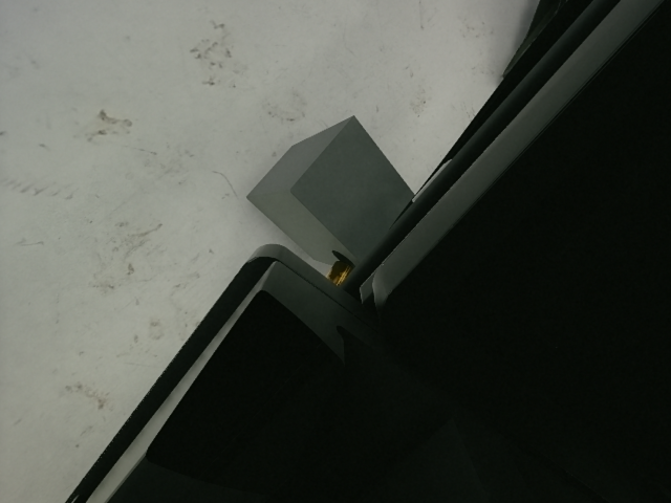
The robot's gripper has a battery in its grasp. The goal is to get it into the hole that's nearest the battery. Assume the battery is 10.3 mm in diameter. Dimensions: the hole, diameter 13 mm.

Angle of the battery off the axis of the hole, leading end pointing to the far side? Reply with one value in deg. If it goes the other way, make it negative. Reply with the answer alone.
+14
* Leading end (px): (345, 267)
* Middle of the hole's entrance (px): (343, 259)
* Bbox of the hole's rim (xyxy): [331, 250, 356, 269]
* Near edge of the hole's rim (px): (346, 256)
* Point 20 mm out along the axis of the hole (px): (315, 296)
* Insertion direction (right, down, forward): [0.59, -0.77, 0.23]
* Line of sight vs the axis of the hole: 77°
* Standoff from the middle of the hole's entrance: 3 mm
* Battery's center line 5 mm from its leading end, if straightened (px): (338, 277)
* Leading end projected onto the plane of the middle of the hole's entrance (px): (349, 262)
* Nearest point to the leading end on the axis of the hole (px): (340, 264)
